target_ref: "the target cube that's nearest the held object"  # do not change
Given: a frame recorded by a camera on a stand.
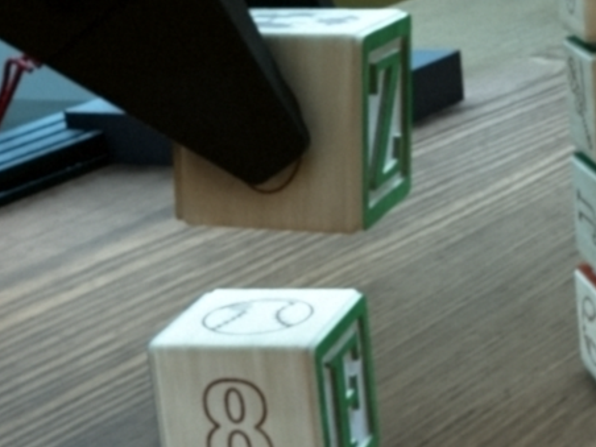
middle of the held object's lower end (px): (296, 209)
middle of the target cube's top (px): (257, 314)
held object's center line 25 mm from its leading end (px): (294, 50)
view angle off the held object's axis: 77°
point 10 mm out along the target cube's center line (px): (250, 258)
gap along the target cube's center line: 22 mm
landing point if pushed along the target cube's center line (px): (312, 340)
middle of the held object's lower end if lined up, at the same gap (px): (241, 190)

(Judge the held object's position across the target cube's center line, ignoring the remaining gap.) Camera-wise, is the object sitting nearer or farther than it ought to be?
nearer

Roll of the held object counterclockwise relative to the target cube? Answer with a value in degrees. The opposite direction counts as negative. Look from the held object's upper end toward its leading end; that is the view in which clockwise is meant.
1

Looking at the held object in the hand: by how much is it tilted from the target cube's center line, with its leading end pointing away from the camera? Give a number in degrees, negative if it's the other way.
-2

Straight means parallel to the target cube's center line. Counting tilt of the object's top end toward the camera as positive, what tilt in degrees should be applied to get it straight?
2°

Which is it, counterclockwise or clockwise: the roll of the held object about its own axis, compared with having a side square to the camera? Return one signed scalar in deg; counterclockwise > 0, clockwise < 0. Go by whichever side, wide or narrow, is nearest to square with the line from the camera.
-18
